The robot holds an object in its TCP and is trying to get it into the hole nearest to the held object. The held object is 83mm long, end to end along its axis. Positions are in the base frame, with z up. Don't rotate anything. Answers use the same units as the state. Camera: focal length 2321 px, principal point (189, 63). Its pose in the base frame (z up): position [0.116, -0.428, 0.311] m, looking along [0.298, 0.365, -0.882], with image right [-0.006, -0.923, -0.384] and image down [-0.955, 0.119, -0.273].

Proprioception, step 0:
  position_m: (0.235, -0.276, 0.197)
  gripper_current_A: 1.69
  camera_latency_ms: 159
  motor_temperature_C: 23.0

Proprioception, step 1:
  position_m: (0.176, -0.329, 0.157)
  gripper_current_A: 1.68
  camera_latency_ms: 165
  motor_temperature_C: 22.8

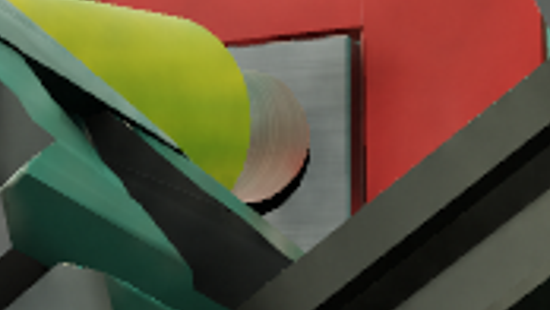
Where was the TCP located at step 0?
(0.235, -0.276, 0.197)
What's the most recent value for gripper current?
1.68 A
